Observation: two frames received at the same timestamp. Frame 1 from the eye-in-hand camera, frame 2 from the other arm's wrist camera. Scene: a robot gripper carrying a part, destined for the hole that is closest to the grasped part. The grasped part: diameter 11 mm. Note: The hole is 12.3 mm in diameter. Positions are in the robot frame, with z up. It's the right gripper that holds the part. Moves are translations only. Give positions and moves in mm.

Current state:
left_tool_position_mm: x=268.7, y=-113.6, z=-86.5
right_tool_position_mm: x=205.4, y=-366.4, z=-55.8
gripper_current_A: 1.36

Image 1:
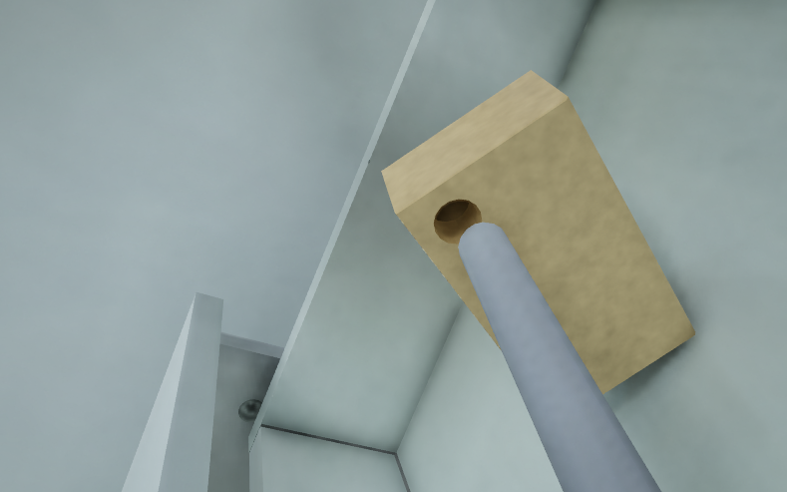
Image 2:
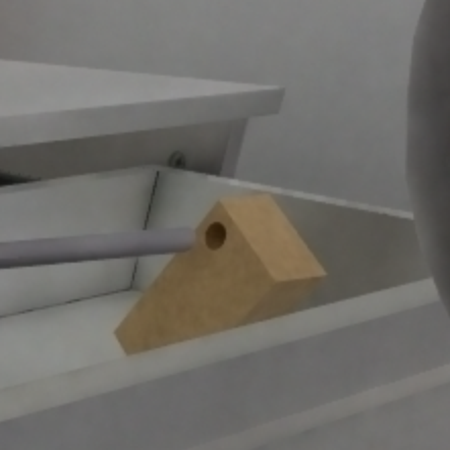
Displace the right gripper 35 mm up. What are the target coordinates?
x=205.4, y=-366.4, z=-20.8
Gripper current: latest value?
1.36 A
